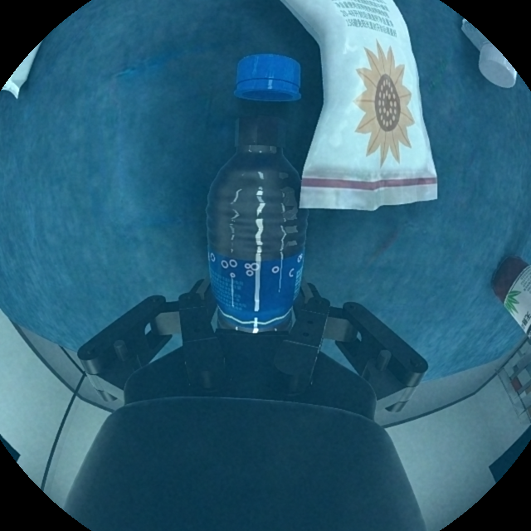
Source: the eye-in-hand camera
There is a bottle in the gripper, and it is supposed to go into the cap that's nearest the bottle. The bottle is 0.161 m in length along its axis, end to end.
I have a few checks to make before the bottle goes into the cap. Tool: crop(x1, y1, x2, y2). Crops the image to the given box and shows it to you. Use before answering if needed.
crop(170, 40, 380, 250)
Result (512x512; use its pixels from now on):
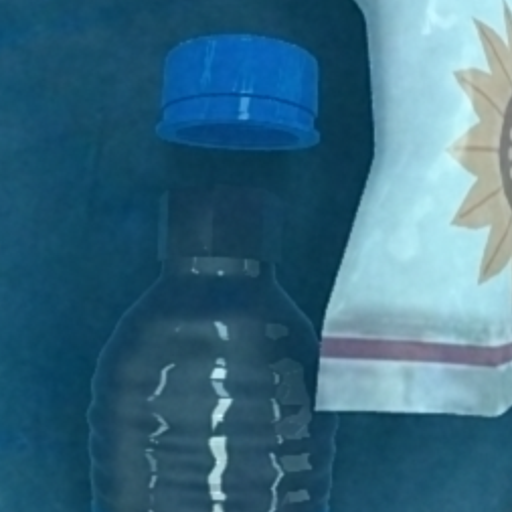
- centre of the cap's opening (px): [237, 136]
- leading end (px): [221, 197]
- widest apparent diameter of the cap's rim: 125 px
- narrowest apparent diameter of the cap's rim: 22 px
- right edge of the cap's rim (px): [300, 141]
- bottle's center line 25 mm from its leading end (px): [216, 308]
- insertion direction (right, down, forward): [0.05, -0.84, -0.54]
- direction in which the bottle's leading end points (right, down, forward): [0.04, -0.90, -0.44]
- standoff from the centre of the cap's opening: 13.2 mm

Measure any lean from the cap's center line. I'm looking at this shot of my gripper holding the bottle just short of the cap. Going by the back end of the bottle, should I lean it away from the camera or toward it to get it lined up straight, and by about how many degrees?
Away from the camera, 7°

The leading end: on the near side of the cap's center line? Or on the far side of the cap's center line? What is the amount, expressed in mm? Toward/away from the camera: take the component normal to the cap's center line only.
Unclear from this view: somewhere between 3.0 mm to the far side and 13.0 mm to the far side. A closer look or another angle would help.
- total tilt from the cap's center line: 7 deg
